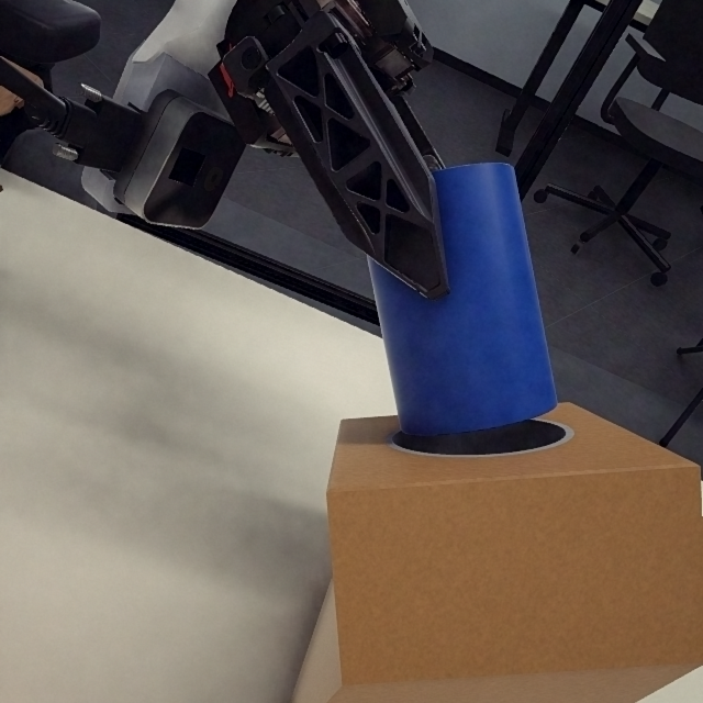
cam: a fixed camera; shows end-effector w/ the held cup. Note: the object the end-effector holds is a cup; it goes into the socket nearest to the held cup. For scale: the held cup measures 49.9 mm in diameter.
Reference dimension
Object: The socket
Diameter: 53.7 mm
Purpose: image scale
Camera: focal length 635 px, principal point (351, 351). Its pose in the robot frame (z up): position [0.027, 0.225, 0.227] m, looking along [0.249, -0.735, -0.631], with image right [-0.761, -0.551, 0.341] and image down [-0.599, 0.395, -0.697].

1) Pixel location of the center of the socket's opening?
(476, 433)

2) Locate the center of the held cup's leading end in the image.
(477, 416)

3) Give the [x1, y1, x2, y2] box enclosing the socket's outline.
[392, 417, 565, 455]

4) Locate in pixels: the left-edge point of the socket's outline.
(392, 437)

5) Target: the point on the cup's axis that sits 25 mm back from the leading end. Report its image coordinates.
(462, 339)

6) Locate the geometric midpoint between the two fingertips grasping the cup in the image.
(456, 297)

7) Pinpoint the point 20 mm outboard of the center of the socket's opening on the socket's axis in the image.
(472, 371)

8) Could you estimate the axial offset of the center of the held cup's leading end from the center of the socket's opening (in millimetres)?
5.1

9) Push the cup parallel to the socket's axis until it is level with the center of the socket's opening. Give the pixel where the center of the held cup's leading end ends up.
(478, 431)

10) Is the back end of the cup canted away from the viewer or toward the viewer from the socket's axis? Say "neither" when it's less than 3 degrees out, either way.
neither

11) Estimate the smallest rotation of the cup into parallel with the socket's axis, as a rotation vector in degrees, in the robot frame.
[0, -6, -3]

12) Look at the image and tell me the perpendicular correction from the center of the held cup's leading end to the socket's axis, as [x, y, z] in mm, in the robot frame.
[-0.1, 2.9, 1.3]

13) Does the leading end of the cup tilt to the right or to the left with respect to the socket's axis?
right

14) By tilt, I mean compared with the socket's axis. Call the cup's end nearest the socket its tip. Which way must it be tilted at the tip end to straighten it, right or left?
left

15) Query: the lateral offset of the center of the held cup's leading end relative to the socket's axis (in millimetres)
3.2
